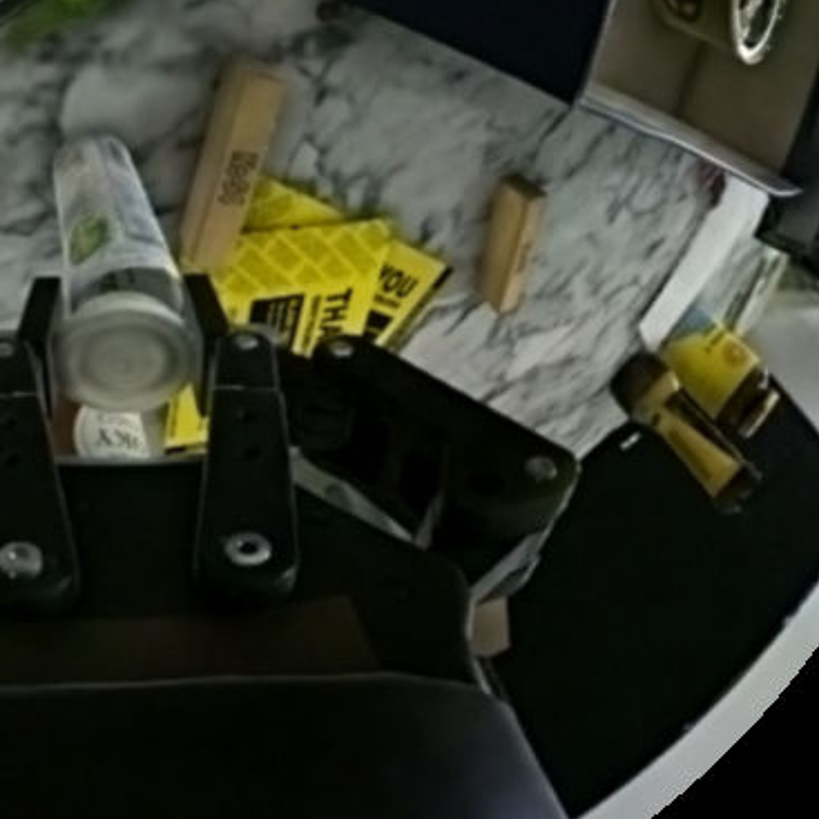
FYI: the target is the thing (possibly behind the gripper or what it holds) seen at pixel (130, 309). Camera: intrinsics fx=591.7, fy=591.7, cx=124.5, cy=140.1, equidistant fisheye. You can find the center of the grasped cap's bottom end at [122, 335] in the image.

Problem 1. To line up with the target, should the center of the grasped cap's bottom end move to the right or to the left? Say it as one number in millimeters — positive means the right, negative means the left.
3.5
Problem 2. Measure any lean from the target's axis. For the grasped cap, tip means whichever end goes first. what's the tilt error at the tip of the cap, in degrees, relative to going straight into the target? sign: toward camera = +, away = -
-4°
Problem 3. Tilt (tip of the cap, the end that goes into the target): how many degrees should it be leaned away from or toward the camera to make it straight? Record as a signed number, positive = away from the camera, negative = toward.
-4°
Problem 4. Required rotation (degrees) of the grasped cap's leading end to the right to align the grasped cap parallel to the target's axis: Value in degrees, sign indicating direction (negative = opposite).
-7
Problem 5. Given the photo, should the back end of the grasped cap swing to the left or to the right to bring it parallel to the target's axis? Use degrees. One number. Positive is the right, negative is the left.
7
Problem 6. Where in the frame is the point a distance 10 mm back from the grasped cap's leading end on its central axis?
[123, 363]
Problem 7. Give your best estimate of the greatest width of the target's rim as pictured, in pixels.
107 px
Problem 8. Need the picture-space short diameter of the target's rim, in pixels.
79 px
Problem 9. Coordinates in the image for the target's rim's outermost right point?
[183, 296]
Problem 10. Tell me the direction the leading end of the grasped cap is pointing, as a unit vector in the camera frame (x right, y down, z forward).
[-0.03, -0.38, 0.93]
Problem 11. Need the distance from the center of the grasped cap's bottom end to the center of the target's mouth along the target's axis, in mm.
8.5 mm
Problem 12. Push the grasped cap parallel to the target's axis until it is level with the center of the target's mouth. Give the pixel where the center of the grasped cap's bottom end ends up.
[117, 313]
